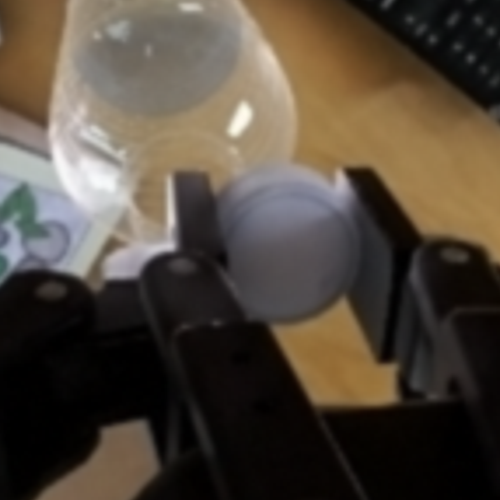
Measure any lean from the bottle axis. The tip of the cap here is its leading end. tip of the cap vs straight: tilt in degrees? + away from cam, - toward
+8°

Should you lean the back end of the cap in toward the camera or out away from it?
away

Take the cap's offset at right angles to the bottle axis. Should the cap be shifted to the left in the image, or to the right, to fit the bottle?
It should be shifted to the left.

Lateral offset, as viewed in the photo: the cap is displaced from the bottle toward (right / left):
Right

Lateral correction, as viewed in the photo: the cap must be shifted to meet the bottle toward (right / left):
Left
